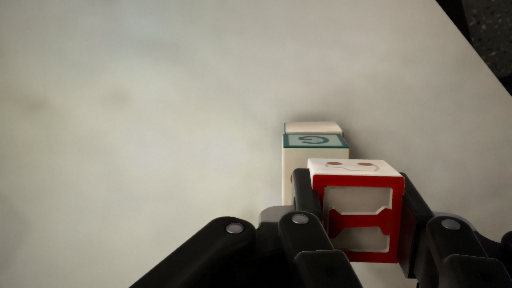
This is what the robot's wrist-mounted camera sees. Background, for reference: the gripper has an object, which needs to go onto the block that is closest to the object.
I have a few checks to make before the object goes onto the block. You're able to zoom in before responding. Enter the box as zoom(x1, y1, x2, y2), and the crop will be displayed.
zoom(230, 78, 440, 288)
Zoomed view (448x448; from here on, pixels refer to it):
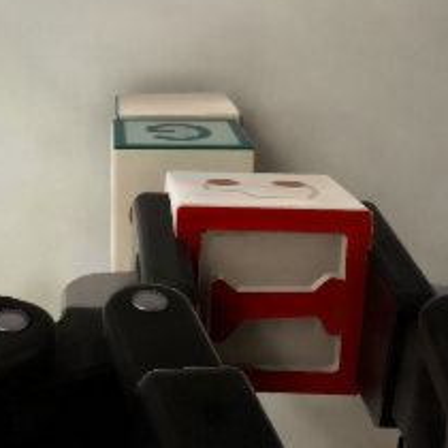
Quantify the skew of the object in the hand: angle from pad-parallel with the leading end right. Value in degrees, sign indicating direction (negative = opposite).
2
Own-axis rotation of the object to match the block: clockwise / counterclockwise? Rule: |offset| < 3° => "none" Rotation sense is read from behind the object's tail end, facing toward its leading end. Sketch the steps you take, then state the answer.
Across its leading end, its midline runs from (162, 248) to (324, 253)
Matched to the block, that would run from (162, 249) to (324, 251)
So it's rolled about 1° clockwise
Final answer: none
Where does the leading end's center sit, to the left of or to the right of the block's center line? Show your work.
Leading end at (243, 250), block at (183, 216)
Gap along the axis ≈ 25.0 mm
Pushed straight on, it lands at (226, 211)
Its miss has a component of 43.1 px right
Scale that way ≈ 4.75 px/mm
Offset = 43.1 / 4.75 = 9.1 mm
Final answer: right
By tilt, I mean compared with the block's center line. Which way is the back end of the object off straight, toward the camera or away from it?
Toward the camera, by 4°.
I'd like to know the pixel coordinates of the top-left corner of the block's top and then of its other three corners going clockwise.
(112, 146), (257, 147), (251, 283), (111, 282)
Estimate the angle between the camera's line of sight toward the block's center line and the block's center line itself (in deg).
18°
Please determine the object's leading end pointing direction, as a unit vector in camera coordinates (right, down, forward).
[0.05, -0.15, 0.99]
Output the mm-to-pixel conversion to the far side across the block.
4.5
